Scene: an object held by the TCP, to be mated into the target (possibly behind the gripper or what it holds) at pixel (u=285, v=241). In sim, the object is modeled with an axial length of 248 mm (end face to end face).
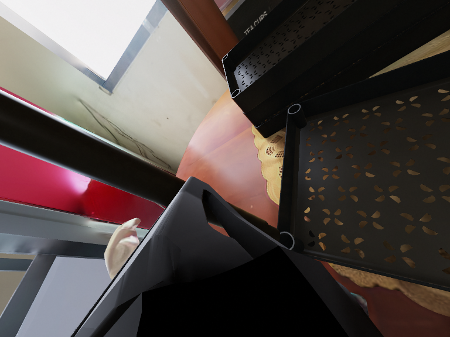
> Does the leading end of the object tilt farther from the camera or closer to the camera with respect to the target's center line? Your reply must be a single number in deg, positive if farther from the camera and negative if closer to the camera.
-12
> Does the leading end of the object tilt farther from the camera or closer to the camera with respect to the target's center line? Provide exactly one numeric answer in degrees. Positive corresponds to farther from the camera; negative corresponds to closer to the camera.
-12
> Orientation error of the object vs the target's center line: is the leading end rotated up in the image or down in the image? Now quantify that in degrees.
1° down
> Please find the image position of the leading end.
(273, 235)
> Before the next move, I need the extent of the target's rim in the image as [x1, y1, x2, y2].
[278, 233, 292, 249]
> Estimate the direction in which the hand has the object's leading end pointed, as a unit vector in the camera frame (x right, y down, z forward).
[0.74, 0.47, 0.49]
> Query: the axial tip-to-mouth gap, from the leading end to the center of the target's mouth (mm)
26.2
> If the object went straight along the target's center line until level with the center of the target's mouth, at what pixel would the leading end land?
(285, 240)
